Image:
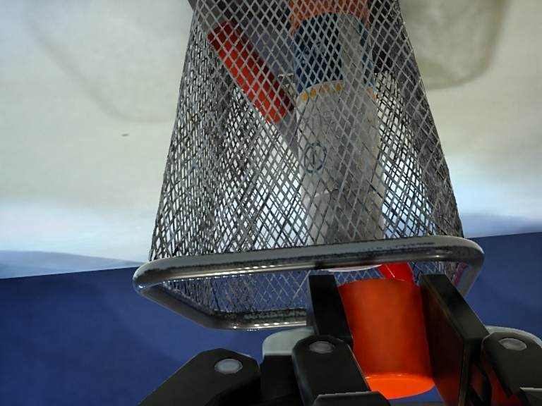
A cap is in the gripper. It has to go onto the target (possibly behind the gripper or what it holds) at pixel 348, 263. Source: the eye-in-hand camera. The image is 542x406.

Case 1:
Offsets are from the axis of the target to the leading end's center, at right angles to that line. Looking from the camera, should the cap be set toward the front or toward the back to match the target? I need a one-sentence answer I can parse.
It should be set toward the back.
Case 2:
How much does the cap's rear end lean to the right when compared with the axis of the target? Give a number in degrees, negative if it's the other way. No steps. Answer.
+1
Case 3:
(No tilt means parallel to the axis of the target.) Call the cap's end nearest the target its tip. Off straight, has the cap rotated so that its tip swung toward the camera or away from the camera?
Away from the camera
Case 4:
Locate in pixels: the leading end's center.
(372, 296)
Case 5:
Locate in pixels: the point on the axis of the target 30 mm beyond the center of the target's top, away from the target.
(356, 364)
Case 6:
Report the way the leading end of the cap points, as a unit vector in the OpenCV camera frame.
[-0.02, -0.87, 0.49]
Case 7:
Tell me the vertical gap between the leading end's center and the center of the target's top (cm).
1.32
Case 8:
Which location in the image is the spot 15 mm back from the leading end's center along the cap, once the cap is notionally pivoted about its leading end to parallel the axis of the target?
(377, 352)
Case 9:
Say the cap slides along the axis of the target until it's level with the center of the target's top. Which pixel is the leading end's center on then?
(368, 250)
